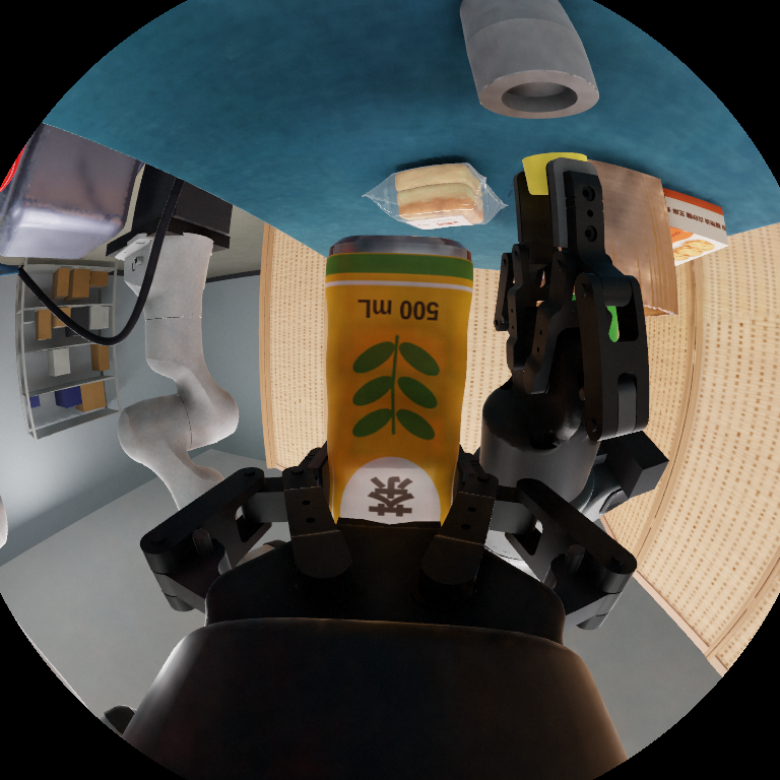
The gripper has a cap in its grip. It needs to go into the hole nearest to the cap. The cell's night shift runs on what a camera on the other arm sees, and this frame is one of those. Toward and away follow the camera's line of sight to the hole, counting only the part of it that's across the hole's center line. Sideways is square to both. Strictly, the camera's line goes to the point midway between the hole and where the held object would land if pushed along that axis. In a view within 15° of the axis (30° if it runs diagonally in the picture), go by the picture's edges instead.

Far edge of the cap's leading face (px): (554, 162)
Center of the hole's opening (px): (539, 98)
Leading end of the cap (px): (554, 157)
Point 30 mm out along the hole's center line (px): (550, 153)
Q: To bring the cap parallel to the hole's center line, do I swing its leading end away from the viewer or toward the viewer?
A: Away
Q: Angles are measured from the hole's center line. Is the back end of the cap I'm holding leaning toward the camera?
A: No.
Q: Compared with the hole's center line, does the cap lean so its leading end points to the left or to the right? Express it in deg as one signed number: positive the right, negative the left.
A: -3
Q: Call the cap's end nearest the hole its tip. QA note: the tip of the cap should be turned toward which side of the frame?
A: Right
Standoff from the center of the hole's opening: 32.0 mm
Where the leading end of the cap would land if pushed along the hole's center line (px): (542, 99)
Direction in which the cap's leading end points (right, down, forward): [-0.23, -0.84, -0.49]
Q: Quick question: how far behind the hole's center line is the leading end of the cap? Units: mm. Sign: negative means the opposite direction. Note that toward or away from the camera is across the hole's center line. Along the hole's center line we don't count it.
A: +0.9
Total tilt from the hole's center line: 6 degrees
